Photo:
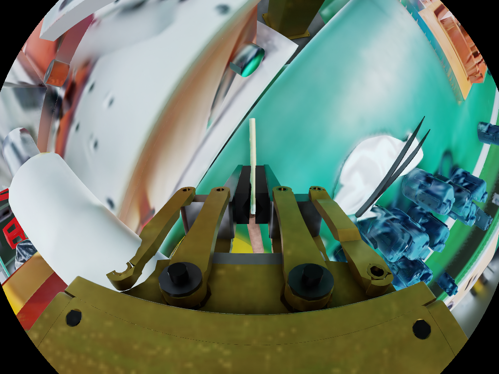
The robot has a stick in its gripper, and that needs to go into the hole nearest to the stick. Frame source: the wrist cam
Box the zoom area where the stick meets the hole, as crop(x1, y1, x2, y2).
crop(200, 150, 300, 250)
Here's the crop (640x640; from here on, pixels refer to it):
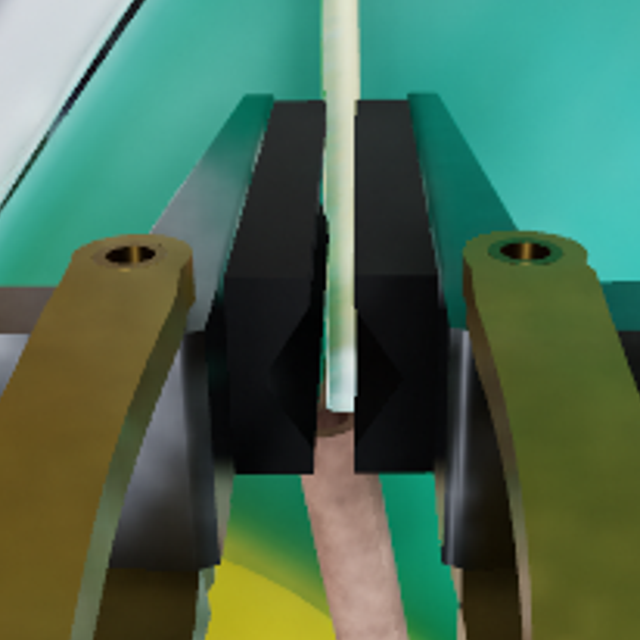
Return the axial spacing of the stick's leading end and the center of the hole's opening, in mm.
0.7 mm
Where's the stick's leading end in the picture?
(345, 406)
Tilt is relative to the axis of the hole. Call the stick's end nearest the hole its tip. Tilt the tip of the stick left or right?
Right
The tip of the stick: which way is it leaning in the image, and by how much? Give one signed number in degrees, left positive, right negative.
9°
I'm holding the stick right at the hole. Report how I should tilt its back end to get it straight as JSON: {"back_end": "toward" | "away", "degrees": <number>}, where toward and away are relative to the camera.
{"back_end": "toward", "degrees": 6}
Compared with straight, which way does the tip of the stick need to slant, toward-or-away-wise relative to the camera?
Away from the camera
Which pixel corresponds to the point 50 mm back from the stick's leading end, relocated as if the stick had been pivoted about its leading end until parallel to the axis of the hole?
(283, 81)
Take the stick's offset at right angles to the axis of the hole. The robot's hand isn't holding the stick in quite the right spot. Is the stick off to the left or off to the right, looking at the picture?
It's off to the right.
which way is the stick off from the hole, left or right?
right
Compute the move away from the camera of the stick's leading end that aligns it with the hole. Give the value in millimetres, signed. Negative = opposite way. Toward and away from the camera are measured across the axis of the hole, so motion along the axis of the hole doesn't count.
-1.6
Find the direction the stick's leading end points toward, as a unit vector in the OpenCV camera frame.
[0.02, 0.98, 0.21]
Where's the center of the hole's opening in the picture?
(328, 418)
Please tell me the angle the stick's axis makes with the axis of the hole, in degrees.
11°
